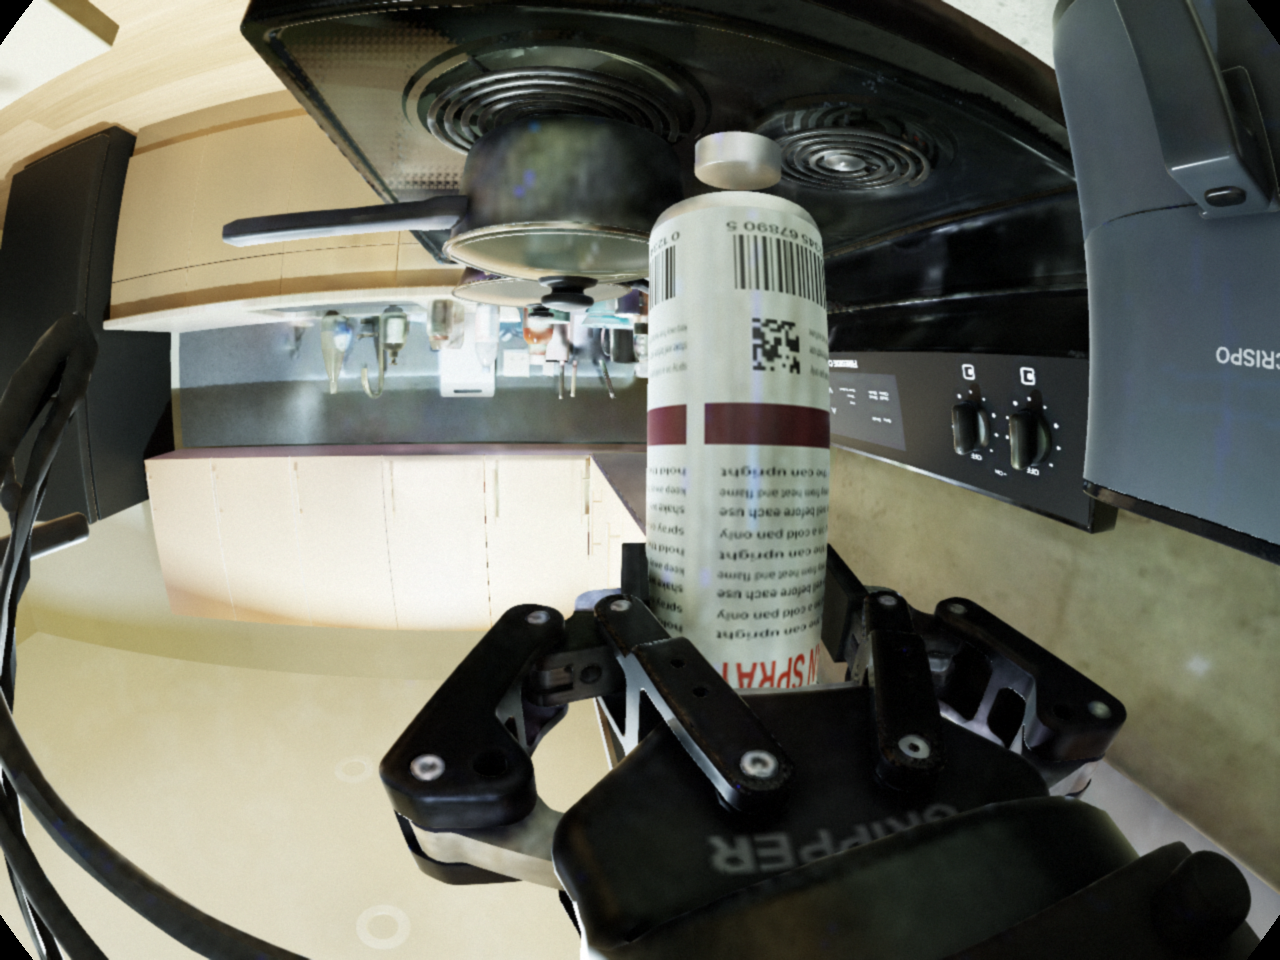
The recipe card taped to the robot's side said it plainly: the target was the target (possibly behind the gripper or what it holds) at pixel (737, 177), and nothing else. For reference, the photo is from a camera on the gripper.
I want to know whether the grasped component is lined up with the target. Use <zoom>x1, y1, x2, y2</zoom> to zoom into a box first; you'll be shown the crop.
<zoom>530, 40, 970, 480</zoom>
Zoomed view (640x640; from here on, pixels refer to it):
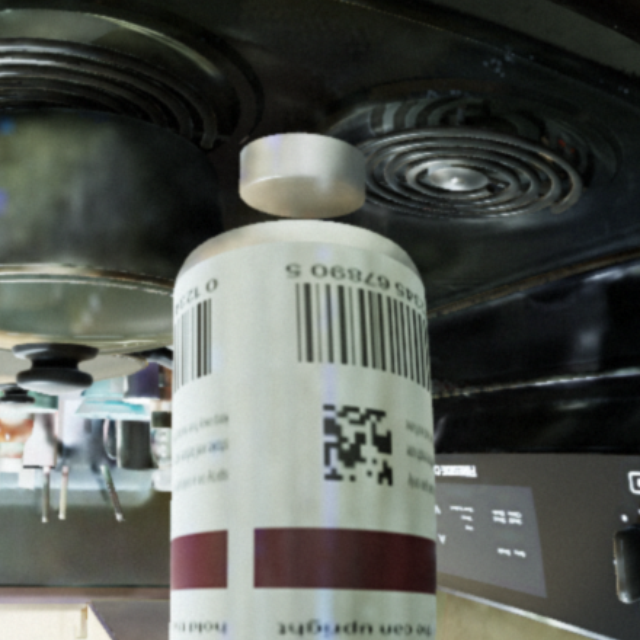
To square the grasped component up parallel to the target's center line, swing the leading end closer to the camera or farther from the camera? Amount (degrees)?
closer, 10°
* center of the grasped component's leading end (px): (298, 273)
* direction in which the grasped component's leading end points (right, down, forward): [0.01, -1.00, -0.03]
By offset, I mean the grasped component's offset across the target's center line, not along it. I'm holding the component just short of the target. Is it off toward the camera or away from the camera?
It's off away from the camera.
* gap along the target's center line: 14.2 mm
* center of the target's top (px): (302, 199)
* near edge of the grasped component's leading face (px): (297, 216)
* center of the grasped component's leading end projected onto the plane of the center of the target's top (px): (299, 212)
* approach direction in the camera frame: [0.04, -0.98, -0.20]
